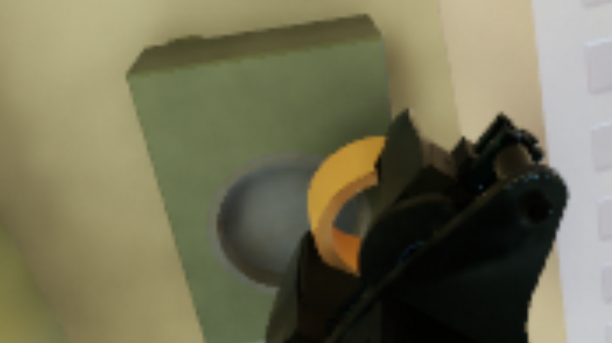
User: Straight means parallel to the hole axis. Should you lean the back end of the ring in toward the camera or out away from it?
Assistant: toward

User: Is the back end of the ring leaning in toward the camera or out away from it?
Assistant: away

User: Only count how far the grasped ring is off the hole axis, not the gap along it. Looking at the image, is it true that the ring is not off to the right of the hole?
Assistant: No

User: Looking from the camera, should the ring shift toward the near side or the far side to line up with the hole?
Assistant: Far side
